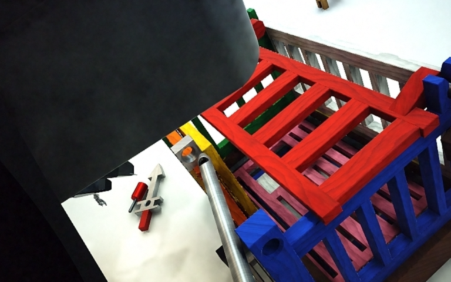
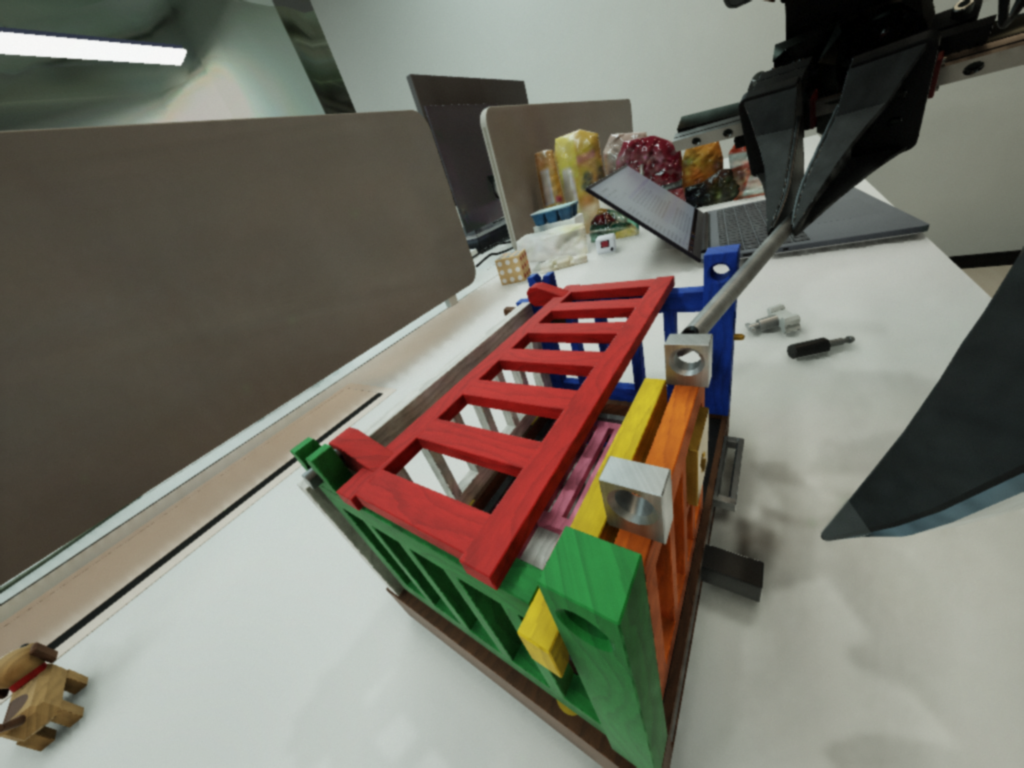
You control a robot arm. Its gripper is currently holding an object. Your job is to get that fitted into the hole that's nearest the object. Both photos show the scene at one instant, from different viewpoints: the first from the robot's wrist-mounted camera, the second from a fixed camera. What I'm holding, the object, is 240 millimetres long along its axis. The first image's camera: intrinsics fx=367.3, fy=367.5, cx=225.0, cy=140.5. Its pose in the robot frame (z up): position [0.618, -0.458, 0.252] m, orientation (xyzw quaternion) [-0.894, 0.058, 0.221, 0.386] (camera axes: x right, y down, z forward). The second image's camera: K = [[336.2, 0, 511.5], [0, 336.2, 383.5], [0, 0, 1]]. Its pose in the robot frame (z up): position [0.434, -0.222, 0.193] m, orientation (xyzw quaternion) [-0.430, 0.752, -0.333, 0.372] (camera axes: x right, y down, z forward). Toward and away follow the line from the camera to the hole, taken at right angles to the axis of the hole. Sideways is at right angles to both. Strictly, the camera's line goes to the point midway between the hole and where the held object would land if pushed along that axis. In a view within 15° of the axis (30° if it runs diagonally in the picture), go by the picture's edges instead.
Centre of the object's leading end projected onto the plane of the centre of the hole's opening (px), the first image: (199, 152)
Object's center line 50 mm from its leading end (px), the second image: (729, 292)
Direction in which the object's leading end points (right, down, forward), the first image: [-0.23, -0.50, 0.83]
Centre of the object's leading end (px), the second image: (677, 352)
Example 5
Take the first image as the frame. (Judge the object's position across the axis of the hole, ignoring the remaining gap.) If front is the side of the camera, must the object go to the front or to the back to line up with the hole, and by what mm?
To the front, 3.9 mm.
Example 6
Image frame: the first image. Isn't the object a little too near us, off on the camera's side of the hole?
No
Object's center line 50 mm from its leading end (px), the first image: (220, 211)
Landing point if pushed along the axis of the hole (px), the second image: (675, 358)
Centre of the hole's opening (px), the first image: (189, 154)
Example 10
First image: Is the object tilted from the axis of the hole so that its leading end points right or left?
Right
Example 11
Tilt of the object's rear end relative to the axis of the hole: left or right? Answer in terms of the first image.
Left
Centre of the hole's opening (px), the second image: (690, 351)
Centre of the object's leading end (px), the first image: (202, 155)
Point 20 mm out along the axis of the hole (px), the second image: (699, 325)
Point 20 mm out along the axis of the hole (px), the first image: (203, 169)
